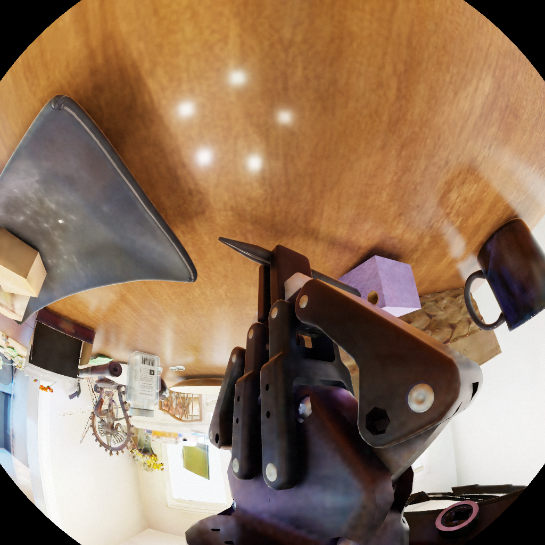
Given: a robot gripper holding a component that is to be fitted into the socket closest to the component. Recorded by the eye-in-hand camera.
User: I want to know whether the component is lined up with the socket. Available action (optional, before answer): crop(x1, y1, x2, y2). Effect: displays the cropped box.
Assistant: crop(310, 240, 410, 340)
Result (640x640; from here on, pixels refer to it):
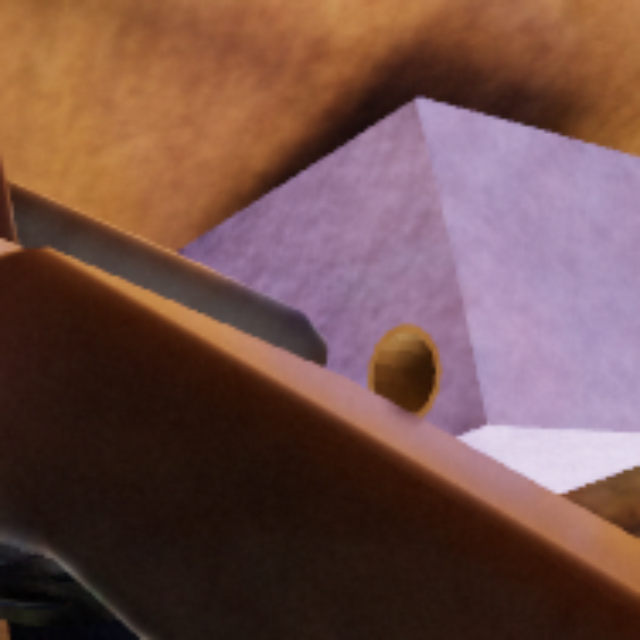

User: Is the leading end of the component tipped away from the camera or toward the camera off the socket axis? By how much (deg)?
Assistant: Away, 3 deg

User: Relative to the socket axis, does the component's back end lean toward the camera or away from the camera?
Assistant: Toward

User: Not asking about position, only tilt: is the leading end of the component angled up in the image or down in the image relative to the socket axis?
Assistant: Down

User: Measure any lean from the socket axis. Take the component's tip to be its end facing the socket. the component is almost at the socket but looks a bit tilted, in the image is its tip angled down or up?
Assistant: its tip is angled down.

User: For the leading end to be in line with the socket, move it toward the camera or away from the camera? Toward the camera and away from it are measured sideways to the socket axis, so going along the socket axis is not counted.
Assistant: Toward
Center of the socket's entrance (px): (403, 375)
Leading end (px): (310, 357)
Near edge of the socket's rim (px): (435, 378)
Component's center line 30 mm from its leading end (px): (113, 274)
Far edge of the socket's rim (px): (373, 372)
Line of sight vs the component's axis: 45 deg
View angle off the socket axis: 43 deg
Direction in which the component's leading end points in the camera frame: [0.86, 0.33, 0.40]
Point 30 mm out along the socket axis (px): (197, 357)
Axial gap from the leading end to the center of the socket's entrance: 8 mm
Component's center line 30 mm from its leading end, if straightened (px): (91, 336)
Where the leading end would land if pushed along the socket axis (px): (361, 362)
